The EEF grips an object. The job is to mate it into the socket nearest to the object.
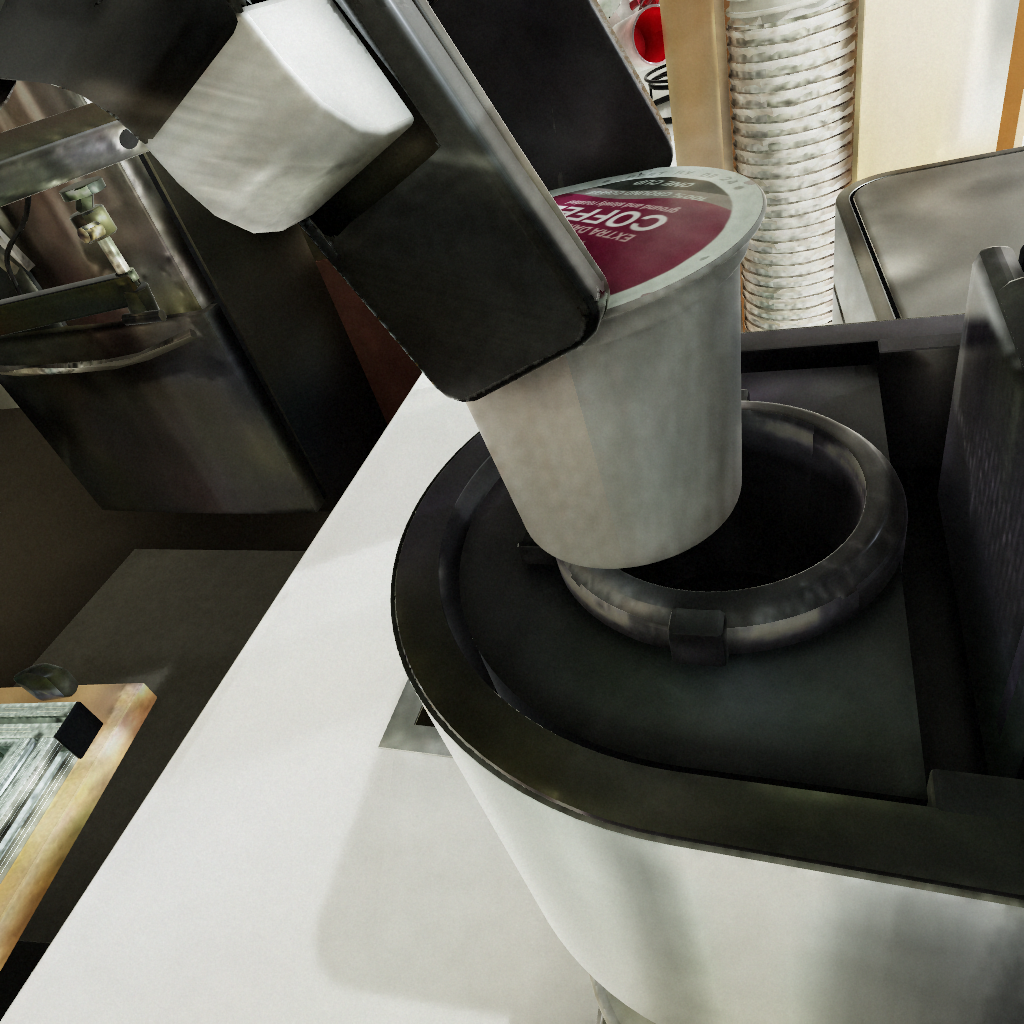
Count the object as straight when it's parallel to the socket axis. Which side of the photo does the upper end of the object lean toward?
The left.
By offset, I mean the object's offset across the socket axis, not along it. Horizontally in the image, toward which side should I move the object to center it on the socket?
The right.
